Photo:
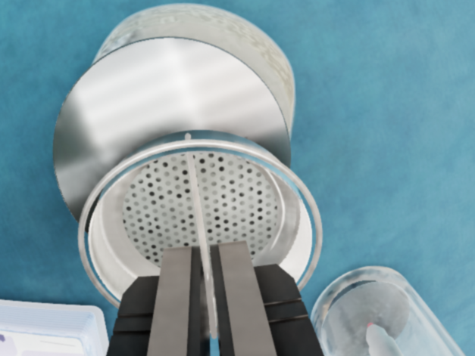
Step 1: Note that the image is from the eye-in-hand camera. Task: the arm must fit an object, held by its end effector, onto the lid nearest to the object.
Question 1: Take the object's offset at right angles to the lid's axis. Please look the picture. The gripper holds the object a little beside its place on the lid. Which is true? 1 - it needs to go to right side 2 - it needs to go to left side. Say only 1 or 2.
2

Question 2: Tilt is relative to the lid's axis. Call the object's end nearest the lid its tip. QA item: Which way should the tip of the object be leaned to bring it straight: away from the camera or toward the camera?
The tip should be leaned 12° away from the camera.

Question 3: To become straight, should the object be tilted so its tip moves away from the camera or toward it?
It should be tilted so its tip moves away from the camera.

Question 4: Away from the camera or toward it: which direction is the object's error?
Away from the camera.

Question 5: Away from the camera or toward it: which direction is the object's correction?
Toward the camera.

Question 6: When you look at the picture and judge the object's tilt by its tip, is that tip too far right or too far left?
The tip is too far left.
